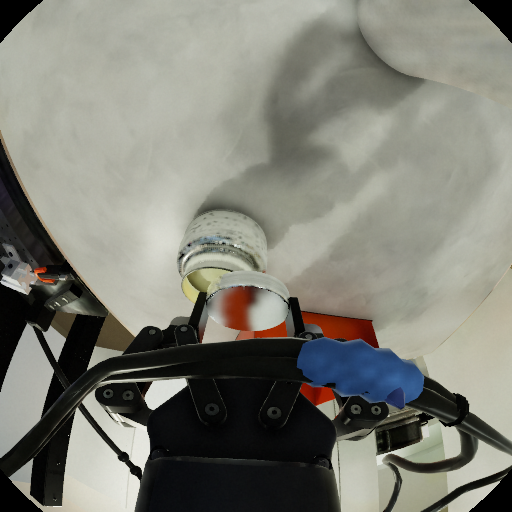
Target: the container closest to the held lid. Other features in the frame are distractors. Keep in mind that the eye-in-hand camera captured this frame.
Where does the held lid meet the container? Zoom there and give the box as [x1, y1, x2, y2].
[100, 210, 350, 460]
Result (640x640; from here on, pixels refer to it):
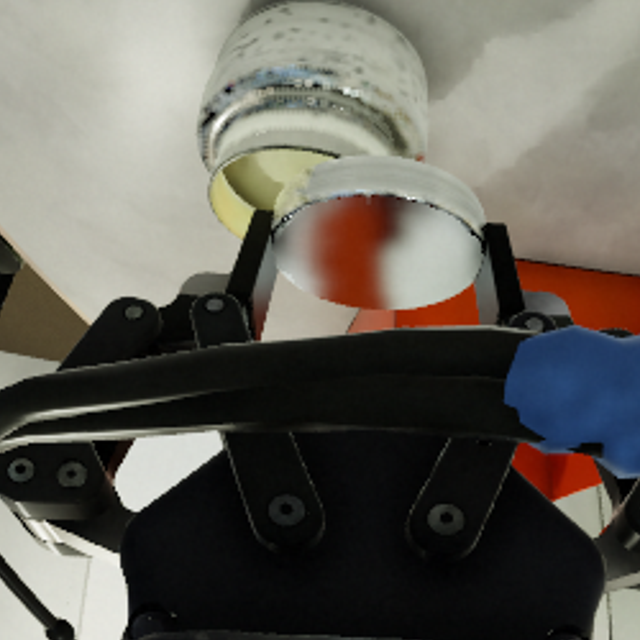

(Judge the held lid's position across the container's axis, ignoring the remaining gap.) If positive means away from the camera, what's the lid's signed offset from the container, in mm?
-4.3 mm

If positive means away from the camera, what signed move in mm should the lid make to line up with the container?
+4.3 mm

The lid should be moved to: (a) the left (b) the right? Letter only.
a

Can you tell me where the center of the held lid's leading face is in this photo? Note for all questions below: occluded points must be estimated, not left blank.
(379, 225)

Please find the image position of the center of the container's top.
(299, 211)

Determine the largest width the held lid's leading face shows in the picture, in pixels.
211

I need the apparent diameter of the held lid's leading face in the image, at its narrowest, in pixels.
124

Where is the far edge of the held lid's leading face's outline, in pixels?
(368, 277)

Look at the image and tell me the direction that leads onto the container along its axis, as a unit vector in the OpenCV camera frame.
[0.02, -0.70, 0.72]

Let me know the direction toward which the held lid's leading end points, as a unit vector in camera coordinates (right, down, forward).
[0.03, -0.69, 0.72]

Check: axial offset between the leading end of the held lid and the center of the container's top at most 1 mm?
no

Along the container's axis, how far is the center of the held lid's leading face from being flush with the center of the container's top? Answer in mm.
4.9 mm

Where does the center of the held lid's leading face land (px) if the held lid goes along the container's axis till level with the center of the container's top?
(379, 212)

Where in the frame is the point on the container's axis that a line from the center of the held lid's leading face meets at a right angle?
(297, 224)
